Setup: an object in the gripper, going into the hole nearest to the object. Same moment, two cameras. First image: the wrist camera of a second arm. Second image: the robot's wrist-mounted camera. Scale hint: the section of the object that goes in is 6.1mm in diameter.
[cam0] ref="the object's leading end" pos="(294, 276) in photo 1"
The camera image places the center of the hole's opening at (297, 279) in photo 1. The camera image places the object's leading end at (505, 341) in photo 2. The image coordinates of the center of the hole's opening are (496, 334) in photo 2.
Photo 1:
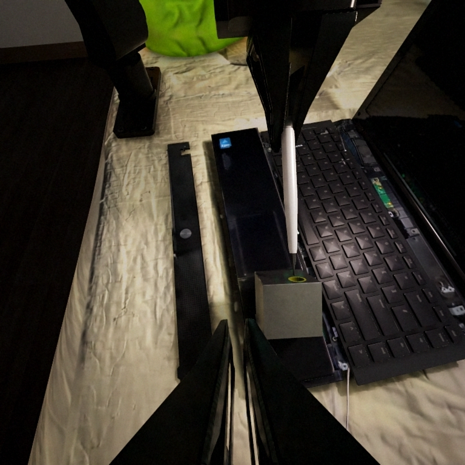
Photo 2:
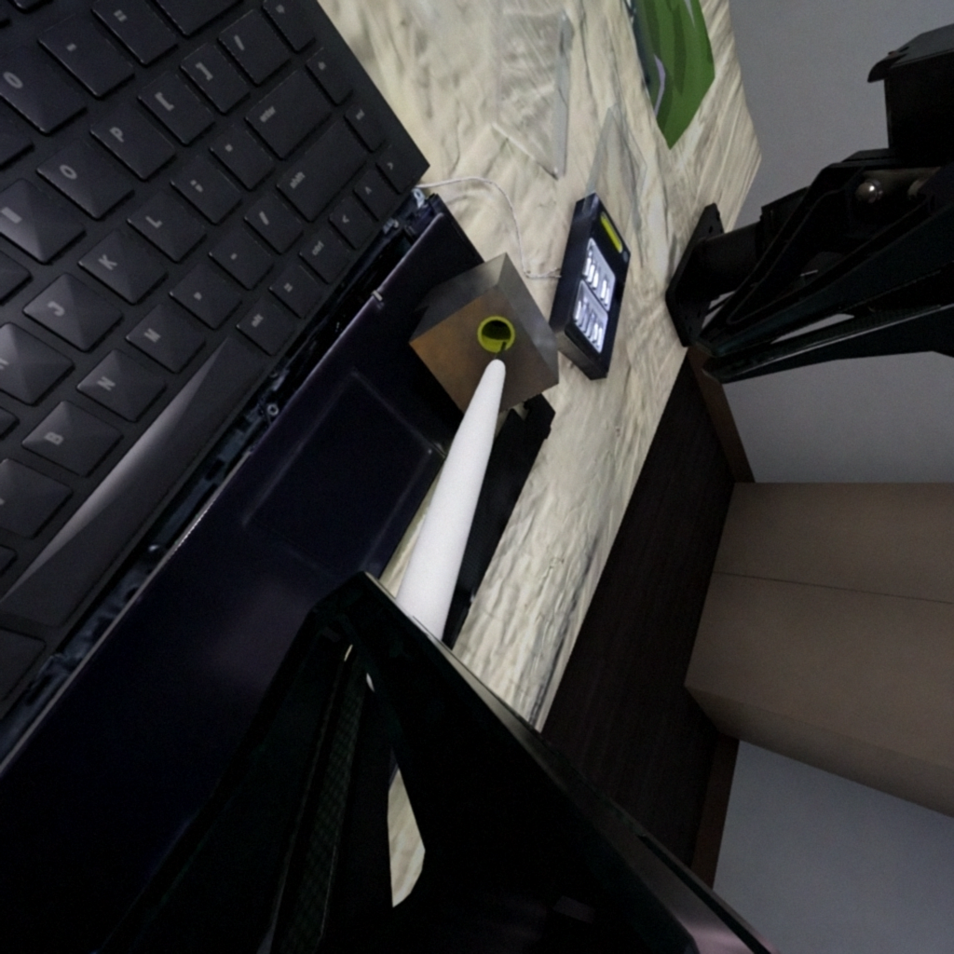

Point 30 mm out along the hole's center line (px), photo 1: (296, 242)
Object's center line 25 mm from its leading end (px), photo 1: (292, 245)
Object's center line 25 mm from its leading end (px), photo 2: (494, 375)
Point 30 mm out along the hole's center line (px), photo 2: (487, 372)
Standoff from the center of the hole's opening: 2.6 mm
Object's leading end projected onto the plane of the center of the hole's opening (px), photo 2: (505, 338)
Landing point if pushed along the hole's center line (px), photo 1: (294, 280)
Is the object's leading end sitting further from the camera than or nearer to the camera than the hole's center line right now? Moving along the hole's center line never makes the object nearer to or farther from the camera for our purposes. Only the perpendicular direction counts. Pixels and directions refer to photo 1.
Nearer
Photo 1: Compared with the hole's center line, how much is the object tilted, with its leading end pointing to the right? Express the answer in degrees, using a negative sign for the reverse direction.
1
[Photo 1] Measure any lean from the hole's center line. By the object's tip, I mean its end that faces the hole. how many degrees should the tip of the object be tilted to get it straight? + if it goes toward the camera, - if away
-4°
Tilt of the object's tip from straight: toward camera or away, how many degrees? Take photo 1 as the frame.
Toward, 4°
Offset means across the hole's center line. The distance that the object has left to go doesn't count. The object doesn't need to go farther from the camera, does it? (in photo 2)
No, it doesn't.
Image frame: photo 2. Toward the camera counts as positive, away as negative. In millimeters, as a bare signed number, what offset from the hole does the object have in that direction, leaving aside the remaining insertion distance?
-0.7
